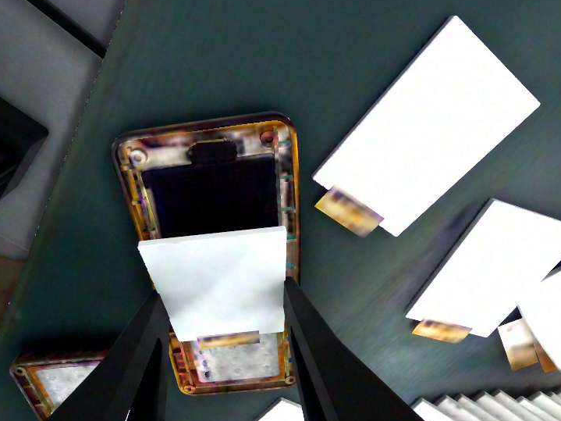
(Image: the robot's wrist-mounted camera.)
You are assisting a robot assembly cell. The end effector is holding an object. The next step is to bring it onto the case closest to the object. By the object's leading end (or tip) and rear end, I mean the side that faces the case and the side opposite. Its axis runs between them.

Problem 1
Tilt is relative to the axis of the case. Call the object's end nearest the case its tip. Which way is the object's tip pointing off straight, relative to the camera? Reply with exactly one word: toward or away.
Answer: toward

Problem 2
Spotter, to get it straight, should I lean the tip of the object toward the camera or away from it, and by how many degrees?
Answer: Away from the camera, 15°

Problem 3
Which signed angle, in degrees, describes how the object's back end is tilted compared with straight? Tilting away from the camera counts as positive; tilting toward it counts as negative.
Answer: +15°

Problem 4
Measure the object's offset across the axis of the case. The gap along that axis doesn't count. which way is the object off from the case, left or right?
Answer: left

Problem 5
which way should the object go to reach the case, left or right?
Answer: right

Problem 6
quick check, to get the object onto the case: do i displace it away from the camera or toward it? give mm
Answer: away from the camera, 7.1 mm

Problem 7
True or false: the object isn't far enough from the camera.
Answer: True

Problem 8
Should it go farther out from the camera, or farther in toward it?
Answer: Farther out from the camera, 7.1 mm.
